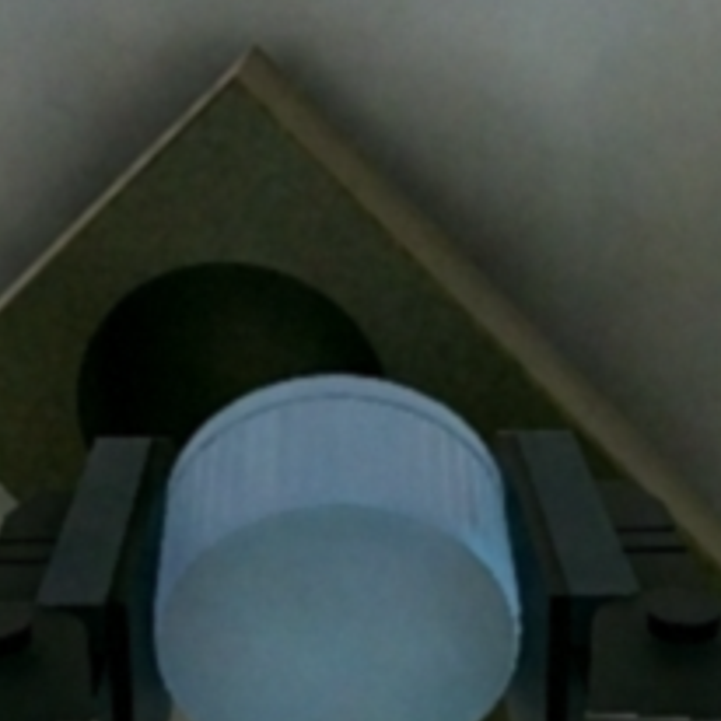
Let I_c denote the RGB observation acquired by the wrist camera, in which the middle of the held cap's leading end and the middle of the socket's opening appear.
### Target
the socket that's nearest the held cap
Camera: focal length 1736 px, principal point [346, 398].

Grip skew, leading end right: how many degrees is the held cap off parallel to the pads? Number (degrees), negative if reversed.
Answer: 0

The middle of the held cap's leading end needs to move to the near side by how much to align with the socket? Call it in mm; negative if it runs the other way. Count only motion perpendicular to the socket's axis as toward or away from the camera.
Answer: -3.9

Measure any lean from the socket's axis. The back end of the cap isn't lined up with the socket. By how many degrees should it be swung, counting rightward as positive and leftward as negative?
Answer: -8°

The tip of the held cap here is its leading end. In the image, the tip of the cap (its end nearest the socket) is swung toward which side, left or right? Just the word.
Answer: left

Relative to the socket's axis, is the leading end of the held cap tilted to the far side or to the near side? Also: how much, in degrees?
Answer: 7° to the near side

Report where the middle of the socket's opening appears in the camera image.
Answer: [232, 412]

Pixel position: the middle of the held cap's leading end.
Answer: [335, 518]

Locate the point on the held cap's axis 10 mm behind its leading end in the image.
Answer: [336, 588]

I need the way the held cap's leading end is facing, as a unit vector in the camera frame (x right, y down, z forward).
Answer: [-0.02, -0.54, 0.84]

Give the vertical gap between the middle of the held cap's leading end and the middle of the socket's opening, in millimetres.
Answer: 23.2

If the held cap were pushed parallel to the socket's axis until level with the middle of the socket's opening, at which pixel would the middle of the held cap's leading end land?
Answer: [357, 412]

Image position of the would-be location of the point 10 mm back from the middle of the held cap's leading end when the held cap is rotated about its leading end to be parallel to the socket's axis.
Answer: [323, 572]

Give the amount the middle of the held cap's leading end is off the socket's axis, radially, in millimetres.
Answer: 12.8
